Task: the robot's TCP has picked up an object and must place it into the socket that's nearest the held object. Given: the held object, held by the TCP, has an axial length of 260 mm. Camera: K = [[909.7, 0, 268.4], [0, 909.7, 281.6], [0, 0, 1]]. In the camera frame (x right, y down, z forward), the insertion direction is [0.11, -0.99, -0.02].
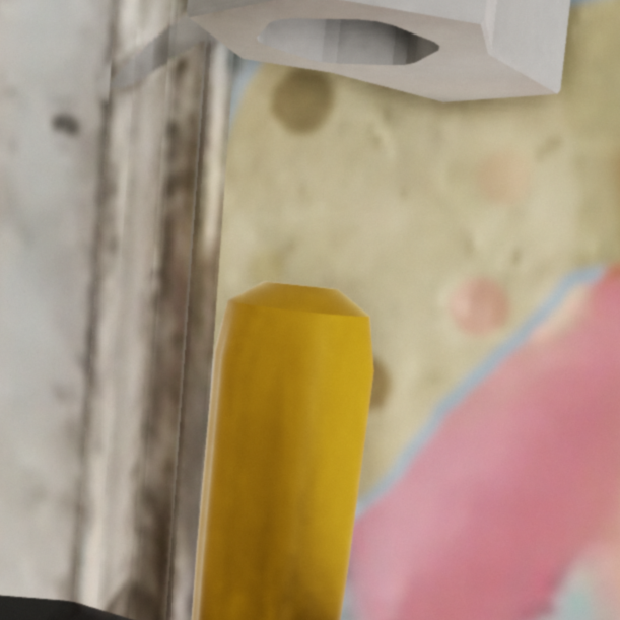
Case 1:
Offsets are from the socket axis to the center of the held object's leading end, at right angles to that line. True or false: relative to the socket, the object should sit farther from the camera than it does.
False

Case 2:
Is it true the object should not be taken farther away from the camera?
Yes

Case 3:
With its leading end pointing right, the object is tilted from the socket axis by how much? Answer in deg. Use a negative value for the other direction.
+0.2
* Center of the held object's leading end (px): (301, 285)
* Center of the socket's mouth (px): (346, 43)
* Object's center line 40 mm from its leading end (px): (268, 582)
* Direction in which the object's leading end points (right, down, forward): [0.11, -0.99, -0.02]
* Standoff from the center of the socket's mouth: 31.5 mm
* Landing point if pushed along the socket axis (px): (326, 48)
